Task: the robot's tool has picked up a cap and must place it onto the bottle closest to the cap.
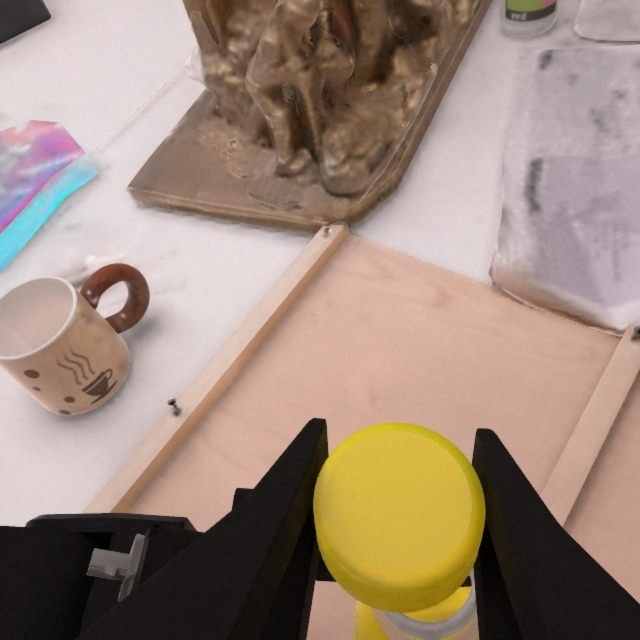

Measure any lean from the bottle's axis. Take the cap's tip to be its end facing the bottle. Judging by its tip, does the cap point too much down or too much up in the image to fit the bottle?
up
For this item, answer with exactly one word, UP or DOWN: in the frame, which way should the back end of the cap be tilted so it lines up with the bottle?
UP
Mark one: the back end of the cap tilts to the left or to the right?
right
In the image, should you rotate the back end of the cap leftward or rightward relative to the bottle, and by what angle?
Leftward, 7°
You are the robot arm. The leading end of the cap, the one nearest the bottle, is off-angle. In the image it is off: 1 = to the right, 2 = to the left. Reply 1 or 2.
2
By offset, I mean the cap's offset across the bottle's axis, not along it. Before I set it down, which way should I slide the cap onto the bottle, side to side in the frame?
Right
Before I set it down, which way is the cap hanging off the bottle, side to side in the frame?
Left
